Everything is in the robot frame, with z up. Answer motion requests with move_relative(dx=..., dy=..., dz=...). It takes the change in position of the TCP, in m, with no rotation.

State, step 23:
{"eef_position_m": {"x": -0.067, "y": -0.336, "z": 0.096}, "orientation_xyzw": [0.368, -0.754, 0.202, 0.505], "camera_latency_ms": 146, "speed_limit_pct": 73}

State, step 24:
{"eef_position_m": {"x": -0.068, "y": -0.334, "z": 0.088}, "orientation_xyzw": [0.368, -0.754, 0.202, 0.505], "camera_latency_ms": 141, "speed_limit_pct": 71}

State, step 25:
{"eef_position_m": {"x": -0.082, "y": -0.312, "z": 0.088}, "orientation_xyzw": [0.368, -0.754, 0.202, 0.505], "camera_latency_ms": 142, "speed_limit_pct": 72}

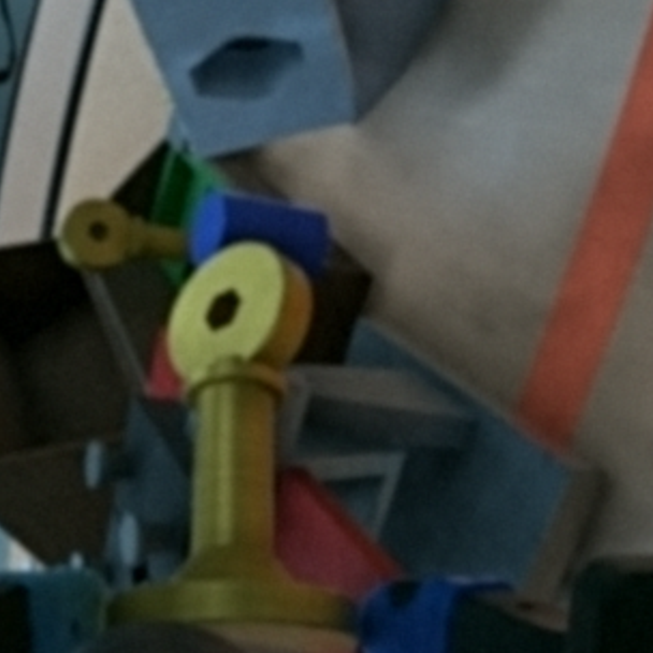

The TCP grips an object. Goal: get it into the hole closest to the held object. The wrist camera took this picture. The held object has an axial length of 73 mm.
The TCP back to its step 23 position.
move_relative(dx=0.015, dy=-0.024, dz=0.008)
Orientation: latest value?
[0.368, -0.754, 0.202, 0.505]
